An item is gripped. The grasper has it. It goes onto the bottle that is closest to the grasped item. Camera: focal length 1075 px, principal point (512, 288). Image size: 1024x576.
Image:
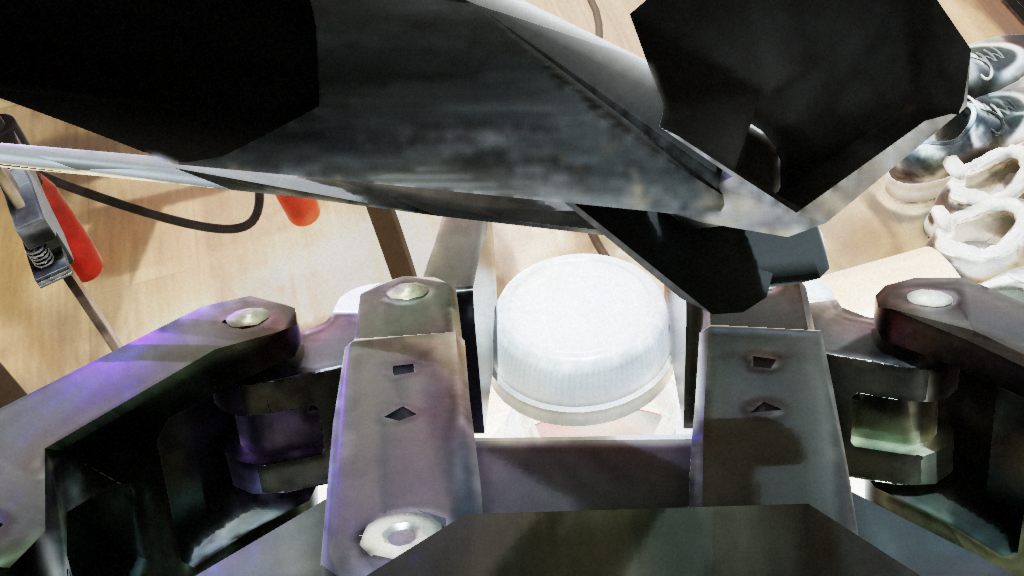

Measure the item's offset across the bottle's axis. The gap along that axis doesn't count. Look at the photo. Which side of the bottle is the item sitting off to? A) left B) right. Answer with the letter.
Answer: A
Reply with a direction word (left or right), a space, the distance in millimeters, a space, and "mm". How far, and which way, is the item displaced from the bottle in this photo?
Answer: left 1.8 mm
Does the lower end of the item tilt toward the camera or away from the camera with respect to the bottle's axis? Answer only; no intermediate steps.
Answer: Toward
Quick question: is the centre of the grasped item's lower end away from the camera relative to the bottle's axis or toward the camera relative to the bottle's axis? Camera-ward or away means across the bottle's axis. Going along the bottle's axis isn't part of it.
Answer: Away
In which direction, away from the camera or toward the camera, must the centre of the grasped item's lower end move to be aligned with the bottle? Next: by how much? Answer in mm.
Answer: Toward, 6.0 mm
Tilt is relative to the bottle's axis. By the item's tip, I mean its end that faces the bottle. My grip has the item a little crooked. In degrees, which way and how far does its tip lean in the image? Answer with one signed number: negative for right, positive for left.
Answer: 2°
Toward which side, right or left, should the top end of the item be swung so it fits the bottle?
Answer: left
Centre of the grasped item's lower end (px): (580, 357)
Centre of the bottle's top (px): (596, 404)
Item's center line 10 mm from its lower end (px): (578, 310)
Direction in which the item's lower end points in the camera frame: [0.07, 0.75, 0.66]
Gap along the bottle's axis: 4.9 mm
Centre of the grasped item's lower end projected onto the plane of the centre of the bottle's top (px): (582, 373)
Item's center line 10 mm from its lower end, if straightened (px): (577, 320)
